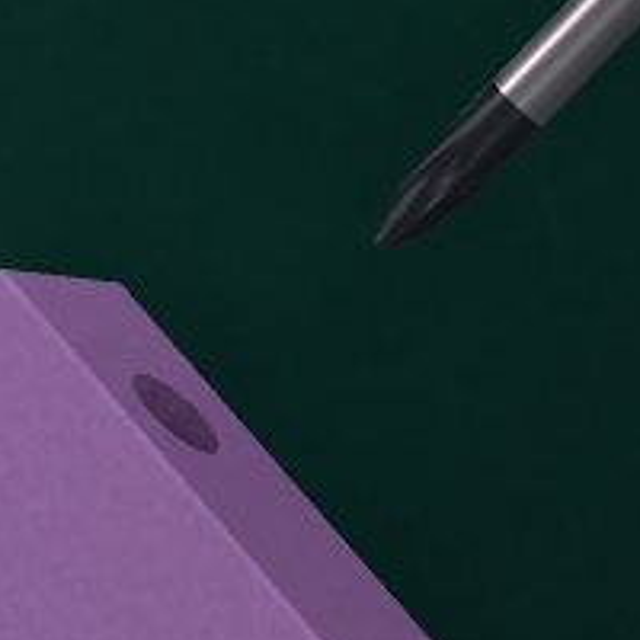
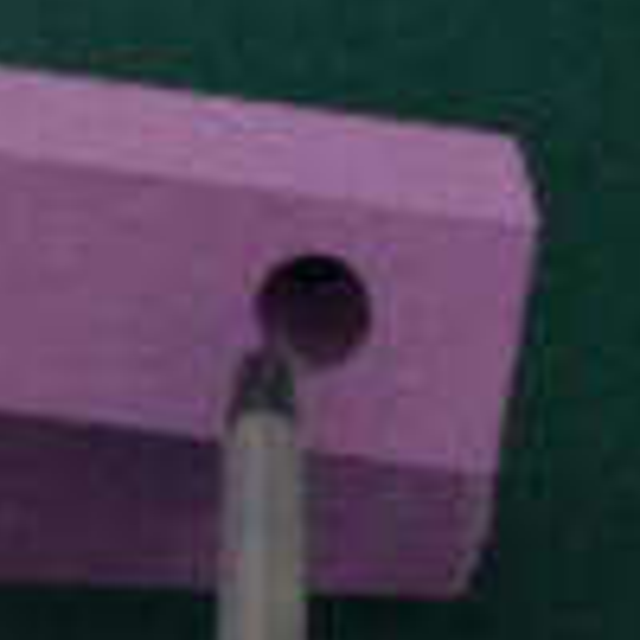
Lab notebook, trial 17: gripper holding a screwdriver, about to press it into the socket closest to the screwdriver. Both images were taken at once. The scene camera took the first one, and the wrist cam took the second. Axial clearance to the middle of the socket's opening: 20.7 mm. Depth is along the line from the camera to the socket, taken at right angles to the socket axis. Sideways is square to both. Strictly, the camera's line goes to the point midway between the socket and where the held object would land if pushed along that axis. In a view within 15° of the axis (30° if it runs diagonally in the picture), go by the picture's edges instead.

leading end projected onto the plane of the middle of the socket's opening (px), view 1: x=193, y=449
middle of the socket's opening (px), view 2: x=312, y=313
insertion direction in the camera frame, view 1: [-0.62, 0.70, 0.35]
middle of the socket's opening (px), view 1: x=176, y=413

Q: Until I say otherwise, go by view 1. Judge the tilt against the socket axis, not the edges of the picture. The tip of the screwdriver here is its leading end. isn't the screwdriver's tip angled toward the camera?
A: yes
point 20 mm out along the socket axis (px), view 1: x=354, y=217
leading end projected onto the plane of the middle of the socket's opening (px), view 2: x=264, y=274
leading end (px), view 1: x=379, y=245
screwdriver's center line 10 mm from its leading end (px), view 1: x=478, y=144
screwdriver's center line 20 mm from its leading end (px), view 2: x=259, y=491

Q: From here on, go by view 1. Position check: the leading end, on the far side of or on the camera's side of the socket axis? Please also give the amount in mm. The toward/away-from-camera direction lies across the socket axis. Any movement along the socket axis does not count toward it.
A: 3.4 mm to the camera's side
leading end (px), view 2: x=262, y=356
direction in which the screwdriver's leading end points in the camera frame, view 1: [-0.67, 0.70, 0.24]

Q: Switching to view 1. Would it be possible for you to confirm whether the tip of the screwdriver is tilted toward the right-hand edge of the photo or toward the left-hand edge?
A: It is tilted toward the left-hand edge.

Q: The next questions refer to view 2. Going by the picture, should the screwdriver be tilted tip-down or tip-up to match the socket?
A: tip-down

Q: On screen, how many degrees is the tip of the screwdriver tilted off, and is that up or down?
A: 7°, up
